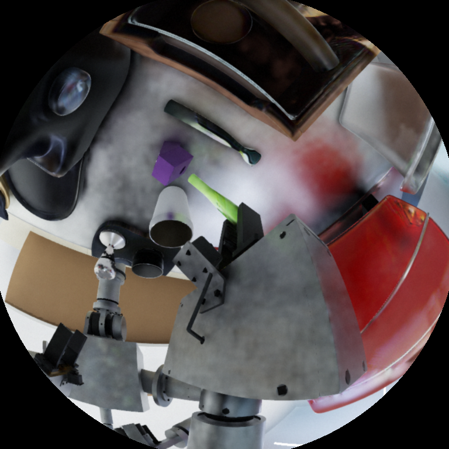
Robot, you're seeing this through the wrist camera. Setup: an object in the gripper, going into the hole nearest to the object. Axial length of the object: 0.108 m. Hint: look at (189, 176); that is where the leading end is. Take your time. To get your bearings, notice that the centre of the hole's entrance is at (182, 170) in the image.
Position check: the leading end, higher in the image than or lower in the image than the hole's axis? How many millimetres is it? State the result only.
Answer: lower, 0.6 mm
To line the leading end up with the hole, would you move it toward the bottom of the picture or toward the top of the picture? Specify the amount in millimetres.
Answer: up, 0.6 mm
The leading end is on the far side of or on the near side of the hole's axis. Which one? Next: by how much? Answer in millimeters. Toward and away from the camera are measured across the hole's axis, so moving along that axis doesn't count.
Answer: Hard to tell from this view: somewhere between 11.0 mm to the near side and 9.0 mm to the far side. I'd look again from closer, or from another side.
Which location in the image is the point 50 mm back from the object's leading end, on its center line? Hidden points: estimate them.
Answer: (221, 203)
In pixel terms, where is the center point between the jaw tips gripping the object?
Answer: (241, 219)
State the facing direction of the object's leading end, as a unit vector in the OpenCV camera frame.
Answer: [-0.76, -0.64, -0.16]
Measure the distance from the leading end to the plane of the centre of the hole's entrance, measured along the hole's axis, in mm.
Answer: 11.0 mm
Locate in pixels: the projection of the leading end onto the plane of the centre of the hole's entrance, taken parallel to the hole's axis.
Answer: (182, 171)
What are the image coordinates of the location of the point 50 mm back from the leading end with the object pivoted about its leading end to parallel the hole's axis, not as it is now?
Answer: (222, 202)
